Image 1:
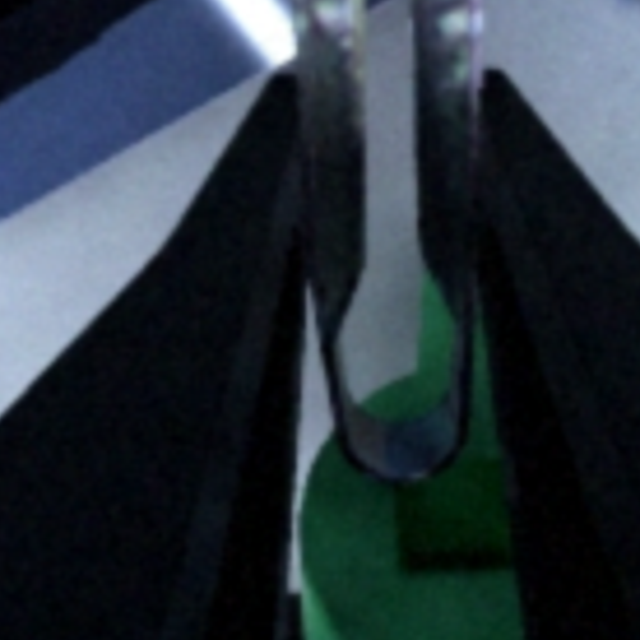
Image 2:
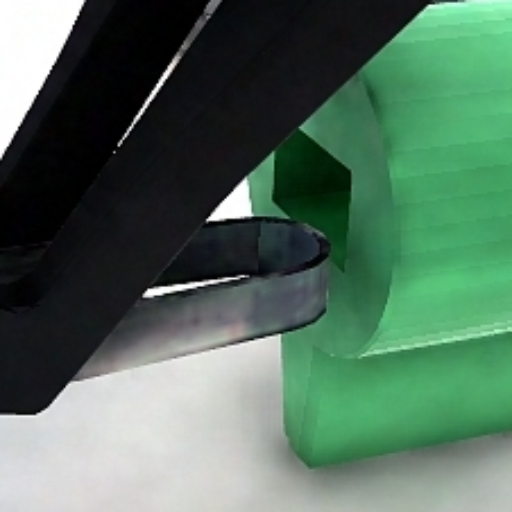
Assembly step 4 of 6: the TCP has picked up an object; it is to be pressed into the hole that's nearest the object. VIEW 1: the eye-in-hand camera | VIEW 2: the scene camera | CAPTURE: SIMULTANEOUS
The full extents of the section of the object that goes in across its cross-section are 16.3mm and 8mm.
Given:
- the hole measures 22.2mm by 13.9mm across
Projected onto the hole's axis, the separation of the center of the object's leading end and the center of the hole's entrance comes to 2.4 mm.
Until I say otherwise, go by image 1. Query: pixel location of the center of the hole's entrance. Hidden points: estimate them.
x=490, y=511

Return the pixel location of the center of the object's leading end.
x=402, y=457

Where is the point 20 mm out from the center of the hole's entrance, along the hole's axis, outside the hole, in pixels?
x=494, y=377

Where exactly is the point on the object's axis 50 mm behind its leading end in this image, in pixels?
x=394, y=95

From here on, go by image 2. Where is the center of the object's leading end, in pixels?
x=323, y=262

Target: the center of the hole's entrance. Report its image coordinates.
x=308, y=187

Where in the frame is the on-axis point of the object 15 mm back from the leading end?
x=209, y=279

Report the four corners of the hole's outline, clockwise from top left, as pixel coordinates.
x=276, y=110, x=352, y=172, x=344, y=274, x=272, y=200

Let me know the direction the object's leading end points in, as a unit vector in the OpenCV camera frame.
[0.97, -0.12, 0.21]

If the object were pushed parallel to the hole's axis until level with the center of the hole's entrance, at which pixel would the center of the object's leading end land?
x=341, y=259

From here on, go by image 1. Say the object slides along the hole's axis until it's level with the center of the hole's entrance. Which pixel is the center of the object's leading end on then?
x=402, y=472

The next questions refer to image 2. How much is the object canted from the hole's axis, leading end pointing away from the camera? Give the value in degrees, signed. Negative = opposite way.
+0.1

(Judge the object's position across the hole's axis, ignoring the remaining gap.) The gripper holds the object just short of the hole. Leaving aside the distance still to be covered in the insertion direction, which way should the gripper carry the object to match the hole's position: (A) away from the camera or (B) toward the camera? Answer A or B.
A

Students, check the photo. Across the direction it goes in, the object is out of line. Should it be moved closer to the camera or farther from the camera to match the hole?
Farther

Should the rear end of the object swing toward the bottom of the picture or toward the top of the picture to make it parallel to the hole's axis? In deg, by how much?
up, 0.3°

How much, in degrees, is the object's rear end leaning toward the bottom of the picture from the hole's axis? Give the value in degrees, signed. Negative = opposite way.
+0.3

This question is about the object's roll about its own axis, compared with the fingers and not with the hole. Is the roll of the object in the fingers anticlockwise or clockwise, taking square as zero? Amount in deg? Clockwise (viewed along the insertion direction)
anticlockwise, 1.1°

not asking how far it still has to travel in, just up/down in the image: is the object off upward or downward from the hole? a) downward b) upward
a

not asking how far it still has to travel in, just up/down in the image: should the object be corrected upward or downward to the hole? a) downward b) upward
b
